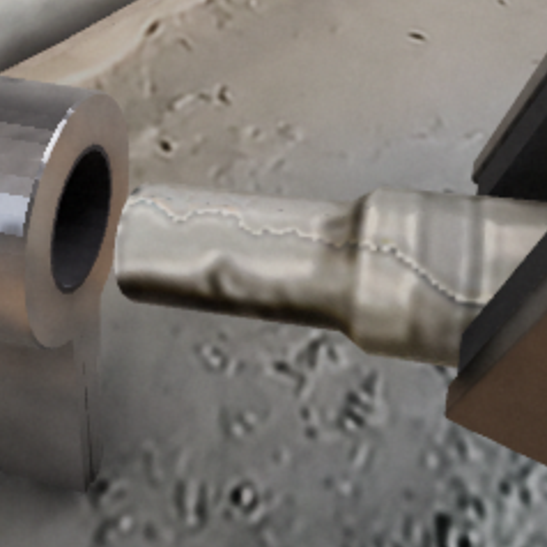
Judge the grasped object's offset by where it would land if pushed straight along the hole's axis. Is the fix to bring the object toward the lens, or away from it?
Toward the lens, 1.5 mm.

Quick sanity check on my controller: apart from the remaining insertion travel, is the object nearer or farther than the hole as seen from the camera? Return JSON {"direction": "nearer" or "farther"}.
{"direction": "farther"}

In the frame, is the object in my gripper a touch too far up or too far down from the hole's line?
down

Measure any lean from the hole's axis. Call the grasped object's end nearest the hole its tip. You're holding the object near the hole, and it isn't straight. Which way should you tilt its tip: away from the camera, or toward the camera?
toward

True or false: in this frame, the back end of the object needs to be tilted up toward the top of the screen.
False
